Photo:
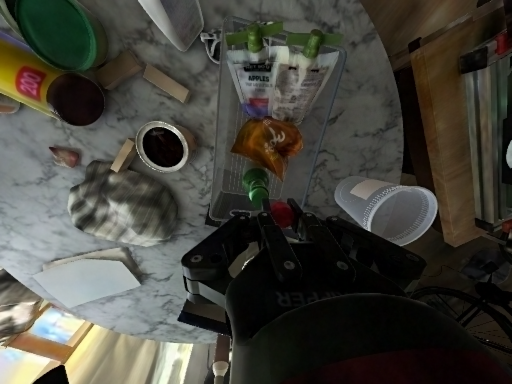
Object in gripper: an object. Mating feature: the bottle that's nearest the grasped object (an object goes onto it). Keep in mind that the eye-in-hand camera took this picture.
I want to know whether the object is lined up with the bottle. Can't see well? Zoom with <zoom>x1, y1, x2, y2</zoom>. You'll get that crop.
<zoom>230, 160, 330, 260</zoom>
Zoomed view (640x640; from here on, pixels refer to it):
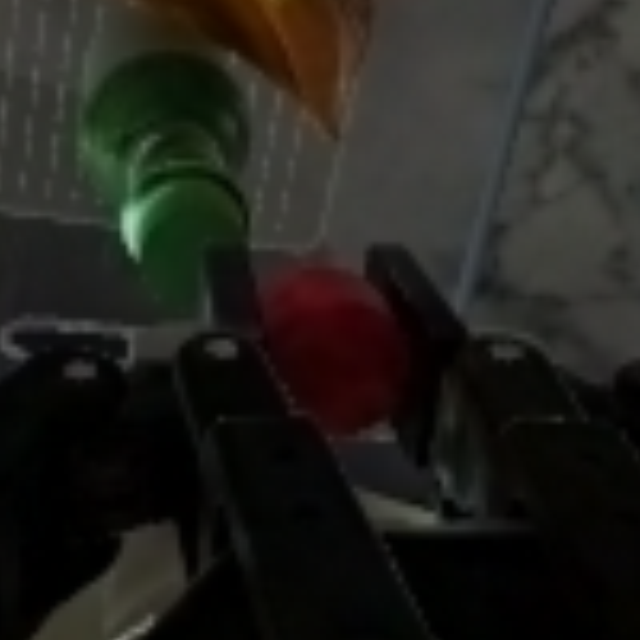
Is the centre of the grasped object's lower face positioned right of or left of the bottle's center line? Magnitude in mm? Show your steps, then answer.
Leading end at [315, 334], bottle at [195, 260]
Gap along the axis ≈ 27.3 mm
Pushed straight on, it lands at [285, 267]
Its miss has a component of 82.2 px right
Scale that way ≈ 5.35 px/mm
Offset = 82.2 / 5.35 = 15.4 mm
=> Right, 15.4 mm
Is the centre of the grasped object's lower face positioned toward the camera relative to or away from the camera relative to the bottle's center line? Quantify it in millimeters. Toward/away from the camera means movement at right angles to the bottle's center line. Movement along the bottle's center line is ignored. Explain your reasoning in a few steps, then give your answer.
Leading end at [315, 334], bottle at [195, 260]
Gap along the axis ≈ 27.3 mm
Pushed straight on, it lands at [285, 267]
Its miss has a component of 35.6 px away from the camera
Scale that way ≈ 4.88 px/mm
Offset = 35.6 / 4.88 = 7.3 mm
=> Away, 7.3 mm
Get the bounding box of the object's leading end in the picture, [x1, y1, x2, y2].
[242, 266, 388, 399]
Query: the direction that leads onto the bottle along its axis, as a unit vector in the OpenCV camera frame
[-0.06, -0.33, 0.94]
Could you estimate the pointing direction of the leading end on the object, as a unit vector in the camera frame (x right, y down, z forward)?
[-0.06, -0.33, 0.94]
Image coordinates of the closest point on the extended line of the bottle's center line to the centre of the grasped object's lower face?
[211, 326]
